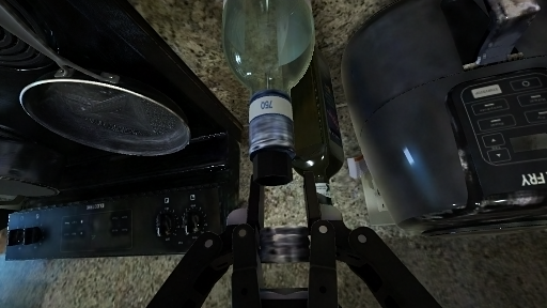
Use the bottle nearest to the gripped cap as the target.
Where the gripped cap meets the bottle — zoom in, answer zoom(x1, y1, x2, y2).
zoom(190, 130, 350, 290)
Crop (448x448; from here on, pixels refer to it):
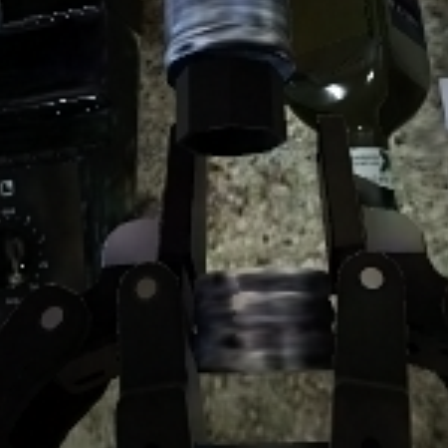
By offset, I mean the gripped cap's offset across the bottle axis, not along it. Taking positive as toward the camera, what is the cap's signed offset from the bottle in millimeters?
-10.4 mm
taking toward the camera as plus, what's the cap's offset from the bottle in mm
-10.4 mm
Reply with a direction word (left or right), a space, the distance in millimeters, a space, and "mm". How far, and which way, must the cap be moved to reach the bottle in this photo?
left 5.4 mm
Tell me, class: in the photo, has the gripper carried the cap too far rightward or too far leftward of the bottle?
It has carried it too far rightward.
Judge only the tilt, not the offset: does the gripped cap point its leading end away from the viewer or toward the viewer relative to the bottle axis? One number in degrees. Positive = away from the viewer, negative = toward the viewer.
+3.2
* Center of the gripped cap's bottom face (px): (262, 277)
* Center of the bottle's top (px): (231, 142)
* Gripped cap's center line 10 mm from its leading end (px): (263, 328)
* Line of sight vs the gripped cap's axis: 81.6°
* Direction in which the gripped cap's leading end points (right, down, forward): [-0.02, -0.89, 0.45]
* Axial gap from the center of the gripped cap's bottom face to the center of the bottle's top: 27.2 mm
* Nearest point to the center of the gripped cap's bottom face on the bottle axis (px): (236, 273)
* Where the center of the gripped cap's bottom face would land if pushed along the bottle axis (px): (256, 154)
